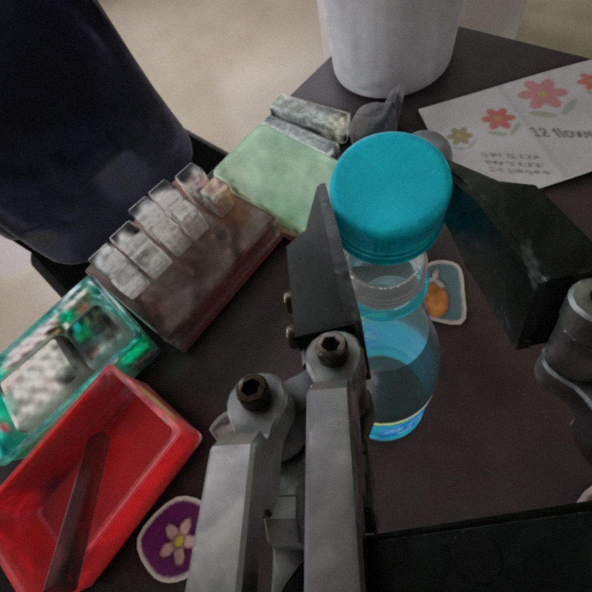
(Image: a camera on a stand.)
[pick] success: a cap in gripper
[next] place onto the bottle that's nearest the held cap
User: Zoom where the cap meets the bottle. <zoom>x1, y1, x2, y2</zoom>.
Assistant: <zoom>290, 160, 480, 350</zoom>
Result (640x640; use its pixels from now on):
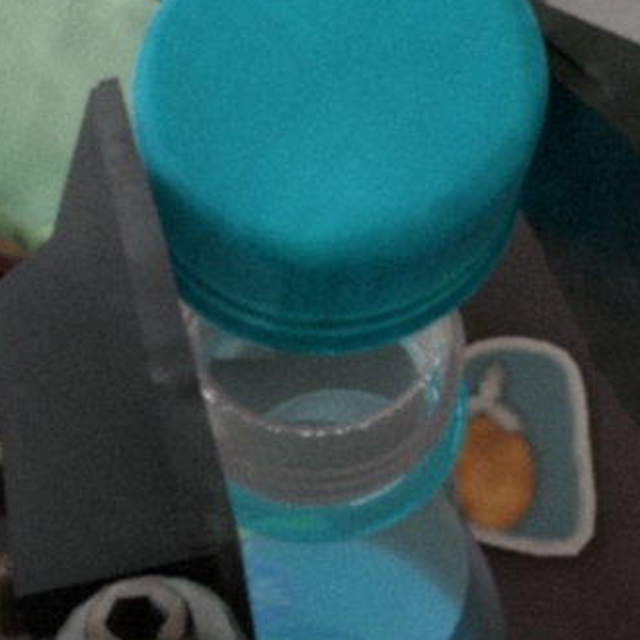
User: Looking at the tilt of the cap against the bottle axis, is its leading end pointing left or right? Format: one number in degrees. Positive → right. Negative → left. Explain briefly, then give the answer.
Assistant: Leading end at [320, 179]
10 mm back along its center line: [328, 119]
If it were straight, that would be at [323, 99]
The difference has a component of 5.8 px right
At about 13.2 px/mm, that's 5.8 / 13.2 = 0.4 mm
Its top leans asin(0.4 / 10) = 2° that way, so its leading end points left
So: -2
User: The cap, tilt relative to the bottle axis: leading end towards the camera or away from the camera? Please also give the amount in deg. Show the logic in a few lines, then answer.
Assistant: If it were straight, the cap would be seen about 37° from end-on
It's seen about 27° from end-on
Its top leans 37 - 27 = 10° towards the camera, so its leading end points away from the camera
So: 10 degrees away
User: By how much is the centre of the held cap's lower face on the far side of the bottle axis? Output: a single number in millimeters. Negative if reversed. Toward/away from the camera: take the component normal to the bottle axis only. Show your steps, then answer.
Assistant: Leading end at [320, 179], bottle at [312, 320]
Gap along the axis ≈ 7.9 mm
Pushed straight on, it lands at [318, 233]
Its miss has a component of 87.7 px away from the camera
Scale that way ≈ 9.47 px/mm
Offset = 87.7 / 9.47 = 9.3 mm
So: 9.3
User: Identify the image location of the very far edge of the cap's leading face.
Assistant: [328, 12]
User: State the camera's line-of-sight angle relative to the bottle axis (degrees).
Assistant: 31
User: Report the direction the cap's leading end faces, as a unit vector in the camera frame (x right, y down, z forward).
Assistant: [0.17, 0.25, 0.95]
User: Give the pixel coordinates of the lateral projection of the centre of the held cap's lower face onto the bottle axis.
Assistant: [314, 270]
